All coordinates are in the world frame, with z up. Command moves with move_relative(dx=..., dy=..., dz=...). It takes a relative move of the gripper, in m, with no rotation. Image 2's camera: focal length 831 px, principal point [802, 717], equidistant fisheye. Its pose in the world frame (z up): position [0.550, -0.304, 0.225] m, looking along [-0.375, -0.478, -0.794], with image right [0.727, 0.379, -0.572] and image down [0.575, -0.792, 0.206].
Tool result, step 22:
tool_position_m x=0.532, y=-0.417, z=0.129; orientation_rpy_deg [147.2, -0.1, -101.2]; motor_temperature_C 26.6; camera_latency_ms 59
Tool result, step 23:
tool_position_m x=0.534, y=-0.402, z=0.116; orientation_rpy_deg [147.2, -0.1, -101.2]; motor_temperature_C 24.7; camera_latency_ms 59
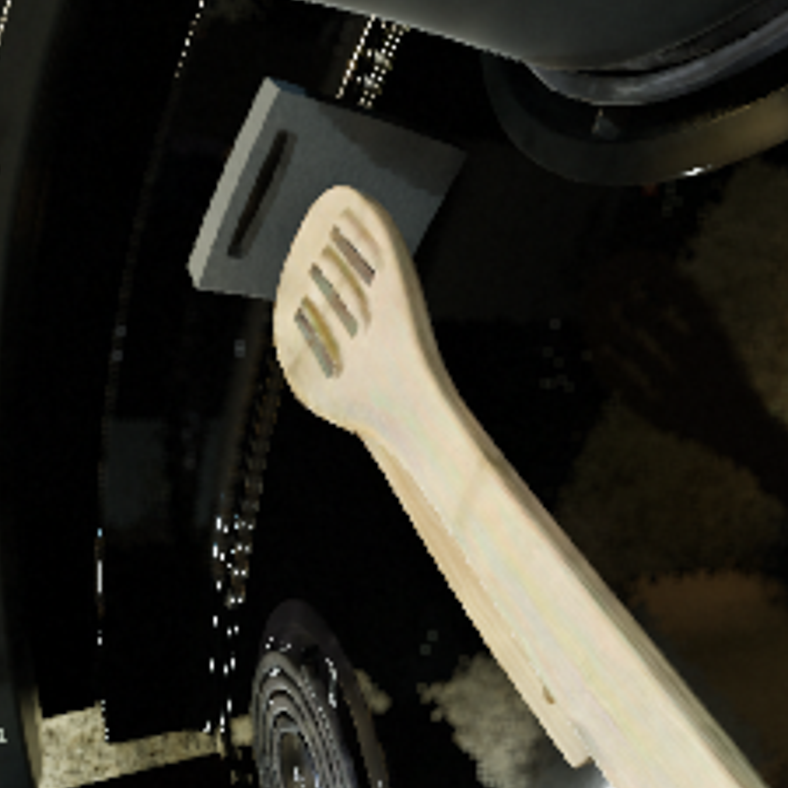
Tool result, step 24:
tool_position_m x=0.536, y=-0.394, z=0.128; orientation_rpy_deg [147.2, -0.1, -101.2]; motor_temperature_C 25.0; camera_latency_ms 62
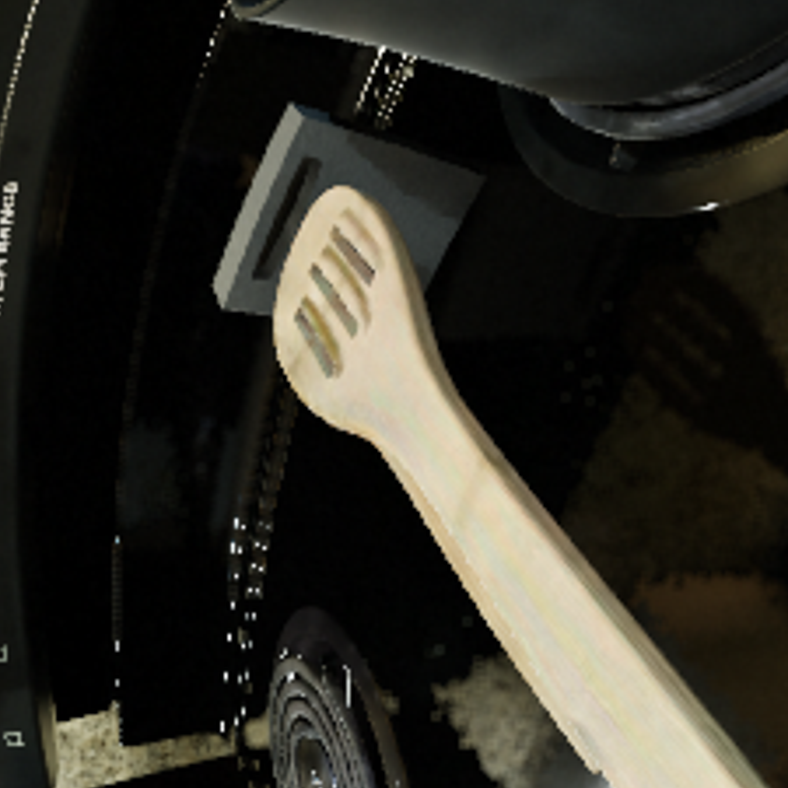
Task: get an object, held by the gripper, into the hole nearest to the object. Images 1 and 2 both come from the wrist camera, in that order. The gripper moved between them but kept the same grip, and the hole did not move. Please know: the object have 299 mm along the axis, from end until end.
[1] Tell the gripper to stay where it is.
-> move_relative(dx=0.000, dy=0.000, dz=0.000)
